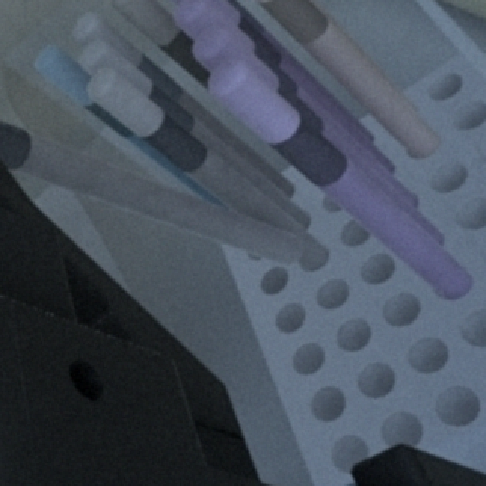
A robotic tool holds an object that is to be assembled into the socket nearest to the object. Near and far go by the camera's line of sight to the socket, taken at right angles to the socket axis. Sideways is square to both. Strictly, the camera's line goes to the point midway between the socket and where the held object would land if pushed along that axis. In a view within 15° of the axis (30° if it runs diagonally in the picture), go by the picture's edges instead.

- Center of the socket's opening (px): [331, 293]
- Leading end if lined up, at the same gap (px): [292, 262]
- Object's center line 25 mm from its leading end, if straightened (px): [234, 206]
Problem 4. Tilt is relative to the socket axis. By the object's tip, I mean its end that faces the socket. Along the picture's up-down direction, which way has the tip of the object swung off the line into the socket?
Upward
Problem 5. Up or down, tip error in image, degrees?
Up 11°
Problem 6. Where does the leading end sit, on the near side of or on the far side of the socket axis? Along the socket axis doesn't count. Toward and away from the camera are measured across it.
Far side
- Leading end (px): [289, 250]
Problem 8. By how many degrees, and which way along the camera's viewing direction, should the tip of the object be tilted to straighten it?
10° toward the camera
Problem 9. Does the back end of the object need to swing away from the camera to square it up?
Yes
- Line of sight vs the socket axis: 38°
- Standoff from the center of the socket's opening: 19.0 mm
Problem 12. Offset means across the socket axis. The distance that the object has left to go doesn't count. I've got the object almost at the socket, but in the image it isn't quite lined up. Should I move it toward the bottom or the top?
bottom
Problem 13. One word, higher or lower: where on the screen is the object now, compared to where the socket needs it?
higher
